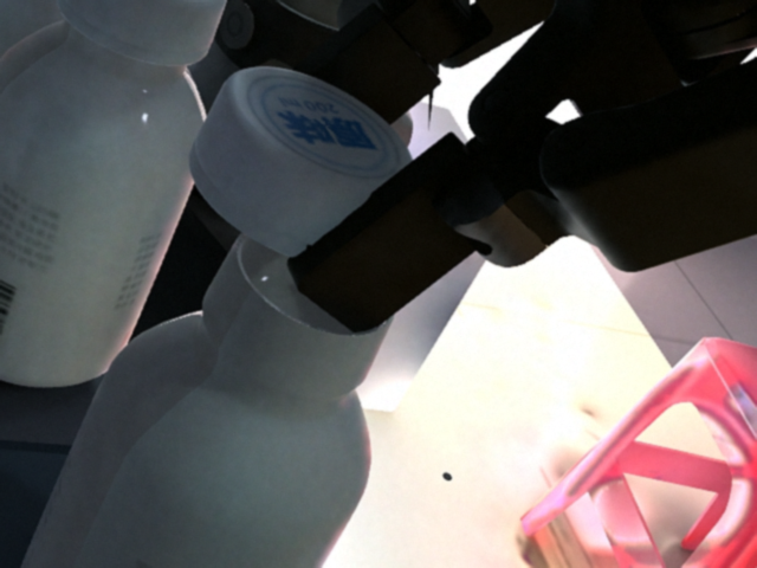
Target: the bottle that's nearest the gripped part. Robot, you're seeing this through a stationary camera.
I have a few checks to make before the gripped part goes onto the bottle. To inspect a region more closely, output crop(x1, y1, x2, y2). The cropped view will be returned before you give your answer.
crop(90, 0, 520, 430)
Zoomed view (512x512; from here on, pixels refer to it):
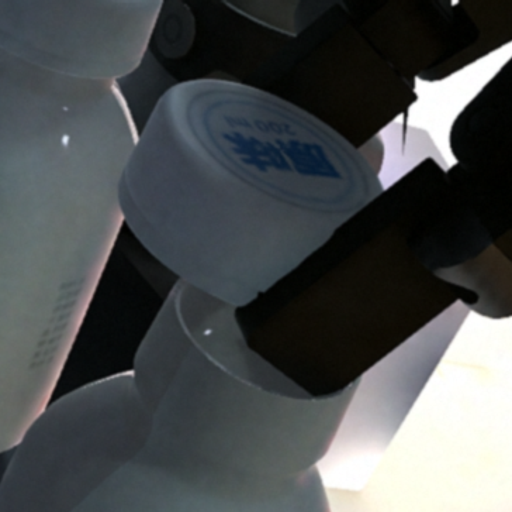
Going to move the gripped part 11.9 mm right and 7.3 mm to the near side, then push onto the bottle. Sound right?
Yes. It's already straight, so go ahead.
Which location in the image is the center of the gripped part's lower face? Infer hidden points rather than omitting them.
[233, 234]
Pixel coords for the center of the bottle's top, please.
[269, 330]
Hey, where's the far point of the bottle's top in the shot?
[290, 283]
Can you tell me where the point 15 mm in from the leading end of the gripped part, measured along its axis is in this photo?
[274, 159]
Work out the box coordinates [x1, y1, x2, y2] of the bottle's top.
[170, 265, 363, 401]
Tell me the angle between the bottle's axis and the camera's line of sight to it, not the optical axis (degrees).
58.8°
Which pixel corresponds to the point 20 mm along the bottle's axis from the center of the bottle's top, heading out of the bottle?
[321, 230]
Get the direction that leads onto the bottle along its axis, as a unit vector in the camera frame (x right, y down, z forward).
[-0.42, 0.75, 0.50]
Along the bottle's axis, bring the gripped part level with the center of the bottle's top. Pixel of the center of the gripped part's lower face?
[213, 276]
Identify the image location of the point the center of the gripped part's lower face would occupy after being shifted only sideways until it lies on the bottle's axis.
[291, 289]
